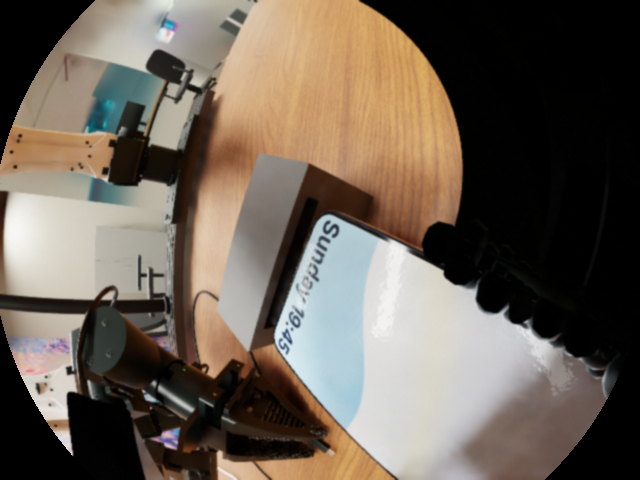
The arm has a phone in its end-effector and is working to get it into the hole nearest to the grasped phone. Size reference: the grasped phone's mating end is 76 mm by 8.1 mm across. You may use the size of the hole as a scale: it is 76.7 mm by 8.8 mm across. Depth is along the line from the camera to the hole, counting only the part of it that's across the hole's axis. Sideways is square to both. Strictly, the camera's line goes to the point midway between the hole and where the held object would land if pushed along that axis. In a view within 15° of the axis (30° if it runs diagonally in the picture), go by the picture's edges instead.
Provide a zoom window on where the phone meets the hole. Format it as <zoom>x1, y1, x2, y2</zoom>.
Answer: <zoom>180, 90, 570, 480</zoom>
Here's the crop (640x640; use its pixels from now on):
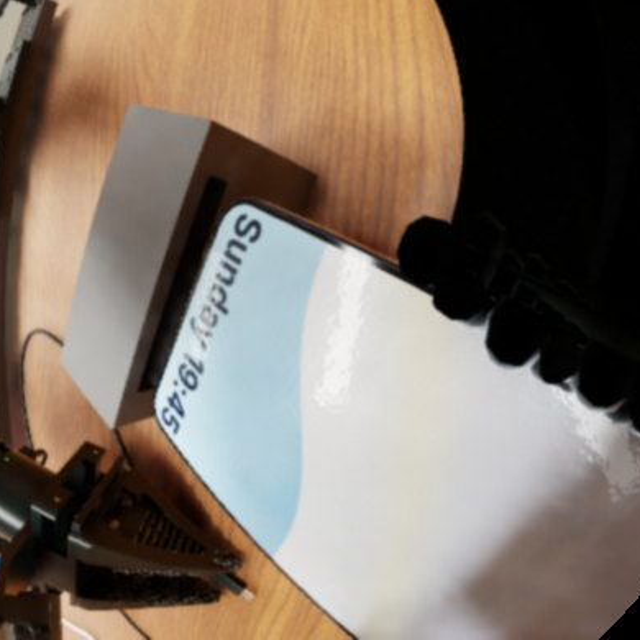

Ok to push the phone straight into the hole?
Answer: Not yet. Swing the phone's tail end 5.0° toward the top of the picture and 8.2° to the far side, pivoting on its leading end. Move the phone 1.6 mm toward the top of the picture and 1.8 mm to the far side. Then push it straight in.

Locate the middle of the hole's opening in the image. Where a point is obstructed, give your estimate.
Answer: [177, 295]

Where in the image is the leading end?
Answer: [192, 313]

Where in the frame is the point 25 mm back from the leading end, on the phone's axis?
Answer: [245, 362]

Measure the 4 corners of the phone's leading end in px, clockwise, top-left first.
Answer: [222, 204], [243, 210], [169, 397], [149, 399]

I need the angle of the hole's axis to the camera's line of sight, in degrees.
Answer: 51.1

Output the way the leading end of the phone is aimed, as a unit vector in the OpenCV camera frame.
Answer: [-0.59, -0.37, 0.71]

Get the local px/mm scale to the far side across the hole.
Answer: 2.0

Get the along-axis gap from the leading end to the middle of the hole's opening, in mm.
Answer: 9.7

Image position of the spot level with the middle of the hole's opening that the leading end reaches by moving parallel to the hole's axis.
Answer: [171, 297]
